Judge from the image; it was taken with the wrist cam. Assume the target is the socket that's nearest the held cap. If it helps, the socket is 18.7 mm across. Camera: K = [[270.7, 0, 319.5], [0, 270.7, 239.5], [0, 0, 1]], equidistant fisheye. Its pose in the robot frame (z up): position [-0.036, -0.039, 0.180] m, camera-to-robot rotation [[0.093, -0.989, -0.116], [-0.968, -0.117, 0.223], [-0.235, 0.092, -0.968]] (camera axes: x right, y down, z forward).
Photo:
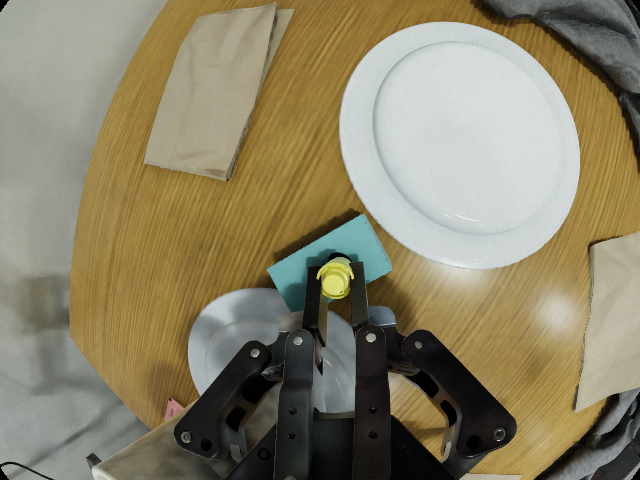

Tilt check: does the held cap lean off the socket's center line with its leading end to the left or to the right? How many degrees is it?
Left, 2°

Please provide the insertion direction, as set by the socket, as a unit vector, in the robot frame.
[0.00, 0.00, -1.00]

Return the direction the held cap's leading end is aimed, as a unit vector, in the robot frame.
[0.04, 0.04, -1.00]

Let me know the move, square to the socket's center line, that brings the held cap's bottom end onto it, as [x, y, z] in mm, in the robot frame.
[0.1, 2.2, 0.0]

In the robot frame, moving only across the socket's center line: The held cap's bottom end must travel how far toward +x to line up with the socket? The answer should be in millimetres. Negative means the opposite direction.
0

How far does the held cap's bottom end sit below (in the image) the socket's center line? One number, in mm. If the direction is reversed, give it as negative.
0

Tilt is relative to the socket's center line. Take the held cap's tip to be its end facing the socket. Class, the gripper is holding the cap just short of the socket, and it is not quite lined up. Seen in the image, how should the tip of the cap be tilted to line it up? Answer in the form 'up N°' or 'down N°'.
down 2°
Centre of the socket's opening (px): (337, 268)
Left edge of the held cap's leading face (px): (326, 269)
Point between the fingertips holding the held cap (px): (338, 275)
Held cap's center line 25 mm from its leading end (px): (333, 283)
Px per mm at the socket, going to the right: 1.7
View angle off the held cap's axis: 16°
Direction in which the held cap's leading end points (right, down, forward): [0.20, -0.14, 0.97]
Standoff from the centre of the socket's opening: 3 mm
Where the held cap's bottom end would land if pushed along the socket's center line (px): (341, 269)
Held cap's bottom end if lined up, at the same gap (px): (336, 269)
